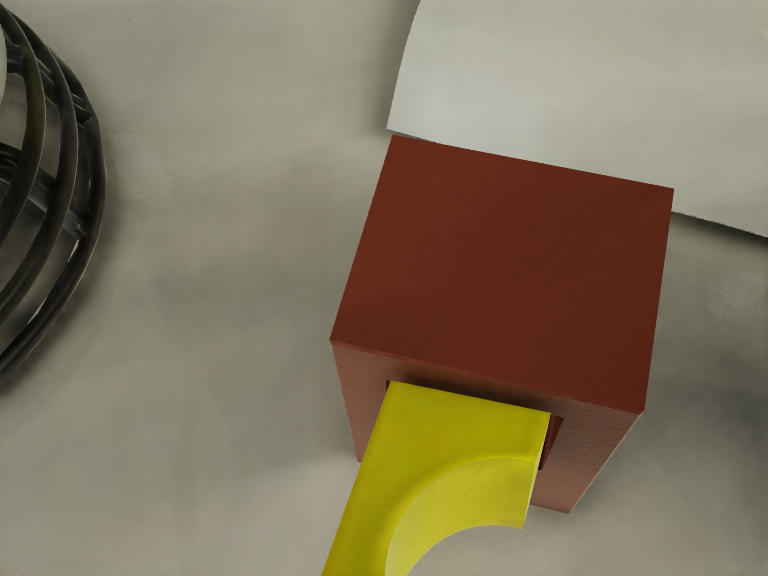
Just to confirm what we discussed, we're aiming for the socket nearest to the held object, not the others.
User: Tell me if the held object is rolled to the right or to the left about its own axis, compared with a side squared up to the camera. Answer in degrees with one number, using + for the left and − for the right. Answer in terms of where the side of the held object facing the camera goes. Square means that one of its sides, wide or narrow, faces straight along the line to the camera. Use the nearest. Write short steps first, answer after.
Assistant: Across its leading end, its midline runs from [390, 409] to [543, 451]
Square to the camera, that would run from [390, 406] to [542, 454]
So it's rolled about 4° to the left
Answer: 4

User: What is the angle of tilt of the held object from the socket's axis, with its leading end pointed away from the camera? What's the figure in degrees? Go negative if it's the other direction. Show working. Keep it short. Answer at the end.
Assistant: Leading end at [465, 430]
20 mm back along its center line: [437, 525]
If it were straight, that would be at [442, 531]
The difference has a component of 3.5 px nearer to the camera
At about 1.07 px/mm, that's 3.5 / 1.07 = 3.3 mm
Its back end leans asin(3.3 / 20) = 9° that way, so its leading end points further from the camera
Answer: 9

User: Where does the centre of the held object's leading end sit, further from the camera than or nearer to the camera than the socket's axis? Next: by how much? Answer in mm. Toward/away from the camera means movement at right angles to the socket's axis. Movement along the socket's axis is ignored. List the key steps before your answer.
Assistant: Leading end at [465, 430], socket at [467, 426]
Gap along the axis ≈ 3.9 mm
Pushed straight in, it lands at [469, 411]
Its miss has a component of 15.2 px nearer to the camera
Scale that way ≈ 1.55 px/mm
Offset = 15.2 / 1.55 = 9.8 mm
Answer: nearer, 9.8 mm

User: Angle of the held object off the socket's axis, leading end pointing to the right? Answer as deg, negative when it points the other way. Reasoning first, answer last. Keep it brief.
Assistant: Leading end at [465, 430]
20 mm back along its center line: [437, 525]
If it were straight, that would be at [442, 531]
The difference has a component of 6.2 px to the left
At about 5.49 px/mm, that's 6.2 / 5.49 = 1.1 mm
Its back end leans asin(1.1 / 20) = 3° that way, so its leading end points to the right
Answer: 3
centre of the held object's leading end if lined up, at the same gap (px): [463, 444]
